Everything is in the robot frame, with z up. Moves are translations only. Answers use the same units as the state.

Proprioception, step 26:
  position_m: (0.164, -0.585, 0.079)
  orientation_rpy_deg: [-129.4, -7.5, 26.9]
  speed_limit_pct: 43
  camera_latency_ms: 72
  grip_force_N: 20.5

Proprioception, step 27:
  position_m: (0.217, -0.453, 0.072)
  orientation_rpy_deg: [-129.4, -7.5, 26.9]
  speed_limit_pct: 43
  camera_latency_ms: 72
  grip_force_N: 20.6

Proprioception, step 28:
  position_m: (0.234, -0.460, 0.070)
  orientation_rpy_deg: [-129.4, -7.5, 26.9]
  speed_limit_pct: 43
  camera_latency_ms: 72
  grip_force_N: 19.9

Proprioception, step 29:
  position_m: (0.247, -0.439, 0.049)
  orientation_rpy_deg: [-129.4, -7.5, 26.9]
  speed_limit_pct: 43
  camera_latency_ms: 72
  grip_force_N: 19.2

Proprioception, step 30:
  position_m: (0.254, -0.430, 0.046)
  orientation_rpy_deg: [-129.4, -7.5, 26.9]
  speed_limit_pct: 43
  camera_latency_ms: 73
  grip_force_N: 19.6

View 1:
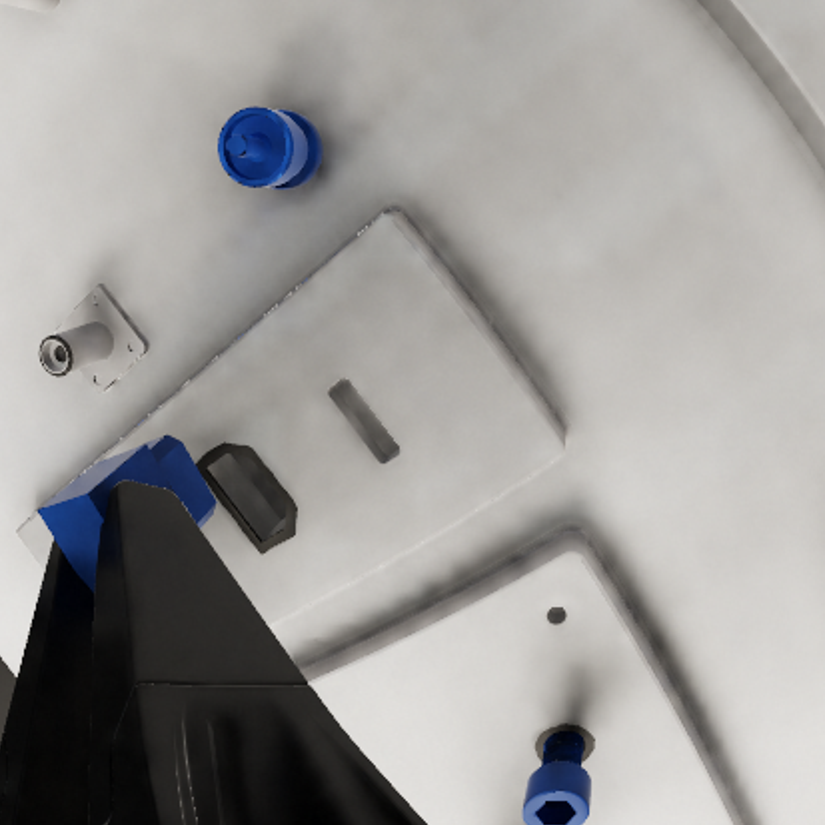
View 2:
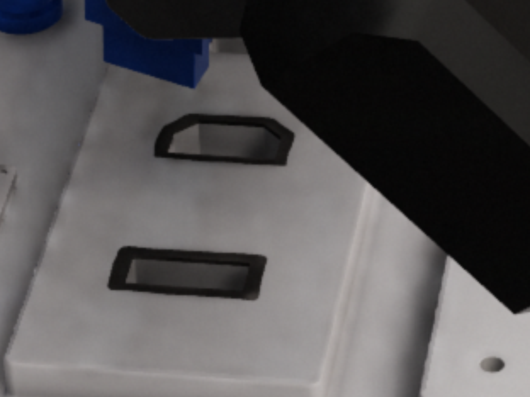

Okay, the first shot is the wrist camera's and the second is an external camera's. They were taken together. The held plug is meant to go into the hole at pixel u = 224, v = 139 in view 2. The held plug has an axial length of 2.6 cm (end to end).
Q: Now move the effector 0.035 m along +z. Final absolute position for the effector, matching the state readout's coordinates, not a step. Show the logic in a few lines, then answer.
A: Now at (0.254, -0.430, 0.046)
Move by (0.000, 0.000, 0.035)
x: 0.254 + 0.000 = 0.254
y: -0.430 + 0.000 = -0.430
z: 0.046 + 0.035 = 0.081
Final answer: (0.254, -0.430, 0.081)
